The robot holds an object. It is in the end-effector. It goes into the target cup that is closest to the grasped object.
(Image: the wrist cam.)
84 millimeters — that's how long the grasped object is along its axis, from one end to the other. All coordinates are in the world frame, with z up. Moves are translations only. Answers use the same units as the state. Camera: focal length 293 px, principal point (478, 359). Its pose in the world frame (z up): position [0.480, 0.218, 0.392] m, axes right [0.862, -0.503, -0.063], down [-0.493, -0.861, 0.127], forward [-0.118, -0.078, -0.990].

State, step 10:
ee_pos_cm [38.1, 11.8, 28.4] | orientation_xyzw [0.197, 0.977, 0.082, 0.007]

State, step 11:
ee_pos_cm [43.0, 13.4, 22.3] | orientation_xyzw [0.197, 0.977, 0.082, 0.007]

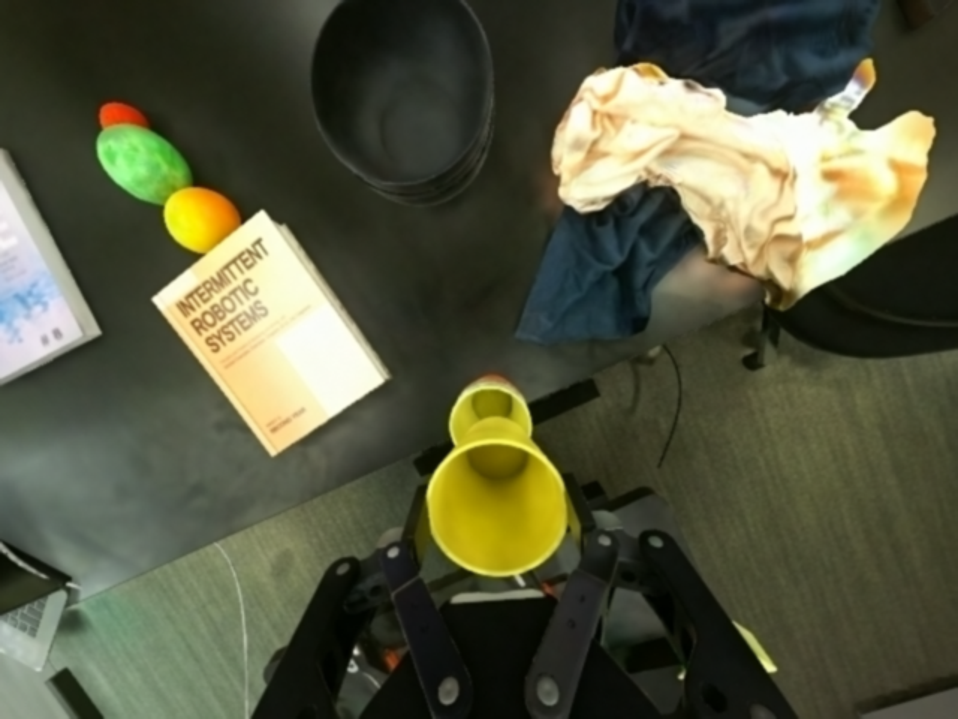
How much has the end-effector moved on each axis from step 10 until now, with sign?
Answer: [4.9, 1.6, -6.1]
